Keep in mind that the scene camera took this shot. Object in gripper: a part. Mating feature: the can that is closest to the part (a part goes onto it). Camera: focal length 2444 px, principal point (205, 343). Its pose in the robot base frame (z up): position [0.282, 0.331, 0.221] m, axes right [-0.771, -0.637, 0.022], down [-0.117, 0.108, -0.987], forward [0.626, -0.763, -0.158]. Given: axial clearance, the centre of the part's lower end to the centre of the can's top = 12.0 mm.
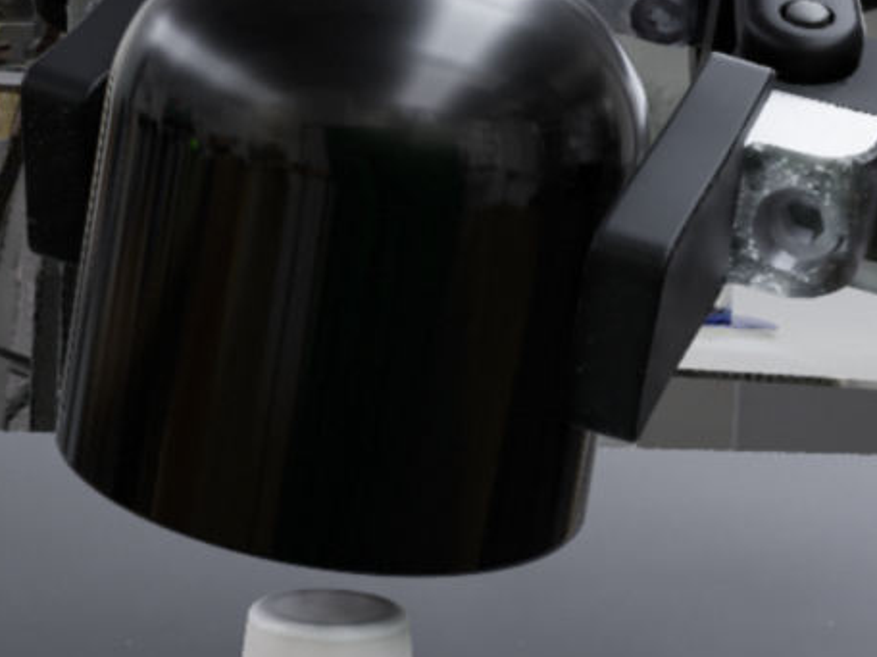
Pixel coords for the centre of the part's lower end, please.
(319, 464)
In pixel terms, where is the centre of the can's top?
(328, 606)
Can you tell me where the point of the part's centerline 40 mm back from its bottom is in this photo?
(385, 76)
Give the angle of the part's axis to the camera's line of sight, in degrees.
69°
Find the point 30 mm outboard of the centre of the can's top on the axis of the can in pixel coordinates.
(338, 300)
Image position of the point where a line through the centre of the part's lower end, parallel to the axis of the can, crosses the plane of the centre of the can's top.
(316, 581)
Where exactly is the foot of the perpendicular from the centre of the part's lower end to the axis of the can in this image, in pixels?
(332, 485)
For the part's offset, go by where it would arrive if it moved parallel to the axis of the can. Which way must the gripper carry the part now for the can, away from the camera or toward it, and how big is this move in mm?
Toward the camera, 9.6 mm.
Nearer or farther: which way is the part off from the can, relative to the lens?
Farther
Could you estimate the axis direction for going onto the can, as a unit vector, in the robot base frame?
[0.00, 0.00, -1.00]
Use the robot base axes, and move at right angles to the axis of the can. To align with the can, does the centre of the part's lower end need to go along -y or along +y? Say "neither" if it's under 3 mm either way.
+y
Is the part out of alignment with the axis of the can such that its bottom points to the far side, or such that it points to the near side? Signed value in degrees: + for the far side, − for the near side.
9
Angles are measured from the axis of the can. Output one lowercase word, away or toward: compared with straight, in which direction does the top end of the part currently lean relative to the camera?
toward
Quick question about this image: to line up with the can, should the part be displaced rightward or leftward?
It should be displaced rightward.
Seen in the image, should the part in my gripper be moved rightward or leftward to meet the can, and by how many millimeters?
Rightward, 1.3 mm
